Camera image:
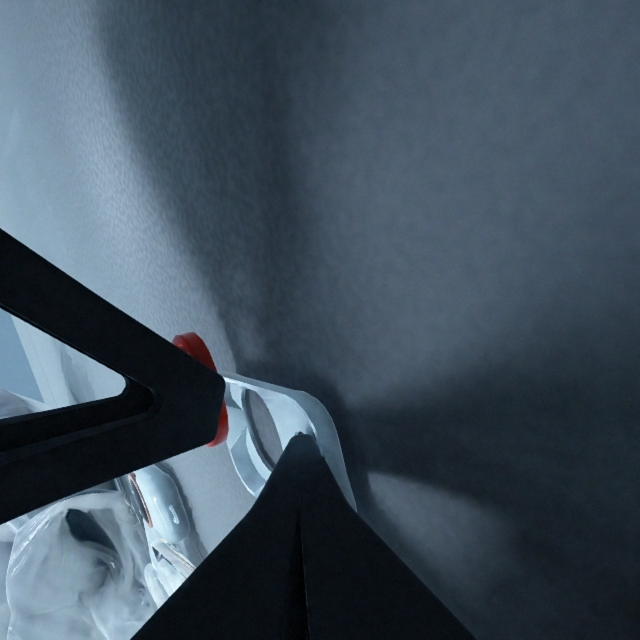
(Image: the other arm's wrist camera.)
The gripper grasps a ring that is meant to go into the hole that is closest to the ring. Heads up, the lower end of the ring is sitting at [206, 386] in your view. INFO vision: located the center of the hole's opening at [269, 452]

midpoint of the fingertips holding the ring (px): [201, 401]
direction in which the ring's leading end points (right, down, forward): [0.81, -0.25, 0.52]
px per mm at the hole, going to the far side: 1.5
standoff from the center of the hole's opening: 6 mm
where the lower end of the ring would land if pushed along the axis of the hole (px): [228, 377]
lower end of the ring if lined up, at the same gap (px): [247, 464]
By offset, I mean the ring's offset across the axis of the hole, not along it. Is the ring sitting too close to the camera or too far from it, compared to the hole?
Too far
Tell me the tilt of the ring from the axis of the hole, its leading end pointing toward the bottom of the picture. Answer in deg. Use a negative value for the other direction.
4
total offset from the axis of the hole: 21 mm
